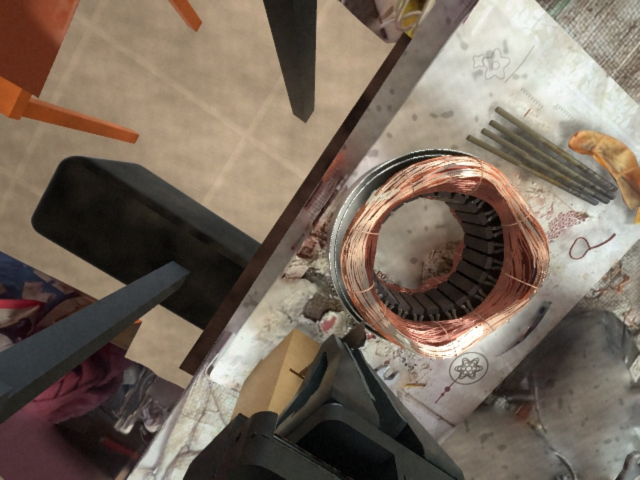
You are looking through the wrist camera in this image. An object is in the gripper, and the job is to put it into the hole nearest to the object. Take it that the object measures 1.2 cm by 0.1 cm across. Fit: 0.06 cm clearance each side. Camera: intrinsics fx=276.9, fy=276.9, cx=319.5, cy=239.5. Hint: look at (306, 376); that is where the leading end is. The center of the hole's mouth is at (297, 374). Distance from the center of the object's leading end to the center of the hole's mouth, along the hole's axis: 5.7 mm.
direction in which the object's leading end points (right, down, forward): [-0.58, 0.69, 0.42]
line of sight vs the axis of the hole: 44°
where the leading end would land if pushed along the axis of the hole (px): (301, 380)

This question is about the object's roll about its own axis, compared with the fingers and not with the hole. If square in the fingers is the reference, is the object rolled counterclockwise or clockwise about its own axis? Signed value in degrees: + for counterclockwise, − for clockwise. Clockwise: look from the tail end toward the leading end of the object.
10

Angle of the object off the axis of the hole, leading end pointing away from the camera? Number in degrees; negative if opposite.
1

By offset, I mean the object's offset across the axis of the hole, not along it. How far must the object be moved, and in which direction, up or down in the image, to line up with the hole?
5.0 mm up

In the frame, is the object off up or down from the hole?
down
